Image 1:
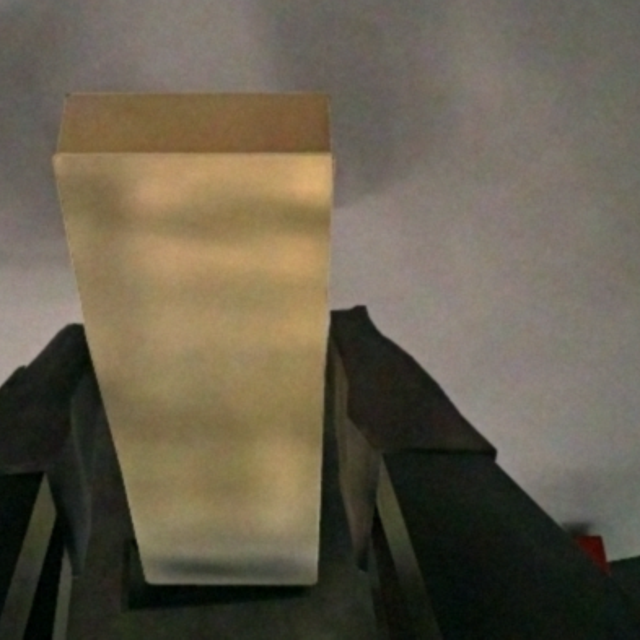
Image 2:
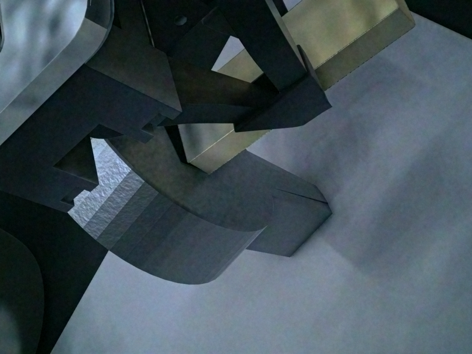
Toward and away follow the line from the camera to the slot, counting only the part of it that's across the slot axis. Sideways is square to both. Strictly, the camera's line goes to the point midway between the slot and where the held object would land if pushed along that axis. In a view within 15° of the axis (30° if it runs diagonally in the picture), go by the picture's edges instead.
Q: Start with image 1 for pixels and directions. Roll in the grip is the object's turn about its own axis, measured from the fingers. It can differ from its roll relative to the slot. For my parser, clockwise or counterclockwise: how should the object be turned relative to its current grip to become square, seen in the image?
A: counterclockwise

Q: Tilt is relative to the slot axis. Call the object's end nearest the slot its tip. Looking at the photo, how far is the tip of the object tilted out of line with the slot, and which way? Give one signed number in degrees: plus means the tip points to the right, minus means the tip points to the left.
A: -11°

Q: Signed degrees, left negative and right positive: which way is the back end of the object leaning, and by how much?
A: +11°

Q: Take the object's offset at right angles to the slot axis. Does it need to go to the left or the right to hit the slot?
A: left

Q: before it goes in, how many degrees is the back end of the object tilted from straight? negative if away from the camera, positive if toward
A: -3°

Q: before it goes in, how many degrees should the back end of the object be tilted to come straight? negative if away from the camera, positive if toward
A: +3°
